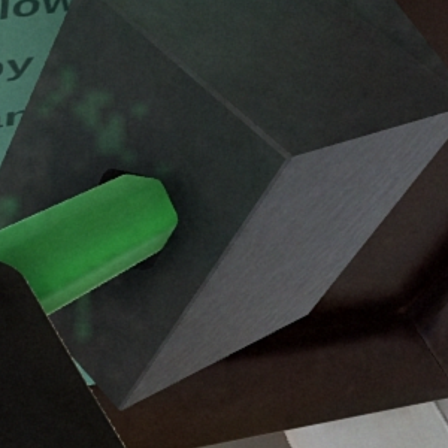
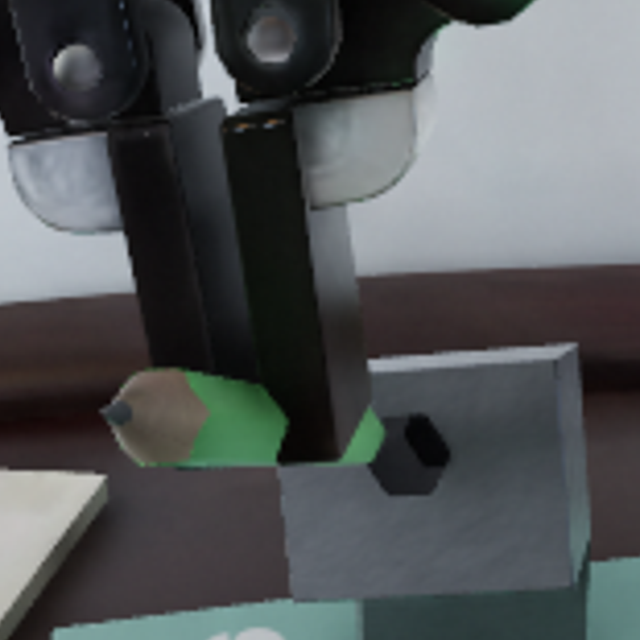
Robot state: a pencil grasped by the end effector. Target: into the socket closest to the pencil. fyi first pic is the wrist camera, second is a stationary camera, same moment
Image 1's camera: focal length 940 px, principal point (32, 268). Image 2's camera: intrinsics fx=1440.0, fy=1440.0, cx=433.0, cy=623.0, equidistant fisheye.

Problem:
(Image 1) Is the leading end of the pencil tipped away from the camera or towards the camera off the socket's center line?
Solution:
away
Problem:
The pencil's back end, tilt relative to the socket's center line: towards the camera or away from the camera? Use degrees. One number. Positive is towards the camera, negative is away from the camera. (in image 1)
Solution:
4
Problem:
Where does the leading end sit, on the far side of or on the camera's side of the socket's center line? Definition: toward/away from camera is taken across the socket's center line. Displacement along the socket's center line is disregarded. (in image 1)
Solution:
camera's side
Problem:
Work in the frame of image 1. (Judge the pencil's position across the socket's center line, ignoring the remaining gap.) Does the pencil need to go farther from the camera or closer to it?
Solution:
Farther from the camera, by 7.3 mm.
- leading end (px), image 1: (142, 212)
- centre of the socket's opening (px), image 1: (127, 219)
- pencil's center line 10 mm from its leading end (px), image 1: (88, 240)
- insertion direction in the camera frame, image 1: [0.71, -0.23, 0.67]
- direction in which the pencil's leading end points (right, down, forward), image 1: [0.62, -0.32, 0.71]
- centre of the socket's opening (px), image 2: (407, 455)
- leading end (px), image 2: (354, 435)
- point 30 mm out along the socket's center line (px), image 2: (363, 485)
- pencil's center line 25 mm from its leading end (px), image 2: (309, 430)
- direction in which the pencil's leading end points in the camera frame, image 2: [0.16, -0.11, 0.98]
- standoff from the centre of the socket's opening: 5.5 mm
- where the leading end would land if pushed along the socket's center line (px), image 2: (362, 431)
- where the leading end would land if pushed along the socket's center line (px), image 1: (174, 202)
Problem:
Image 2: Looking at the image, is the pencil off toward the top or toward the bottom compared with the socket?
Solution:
It's off toward the top of the image.
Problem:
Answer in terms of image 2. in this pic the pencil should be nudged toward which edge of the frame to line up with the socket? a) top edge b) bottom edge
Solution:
b
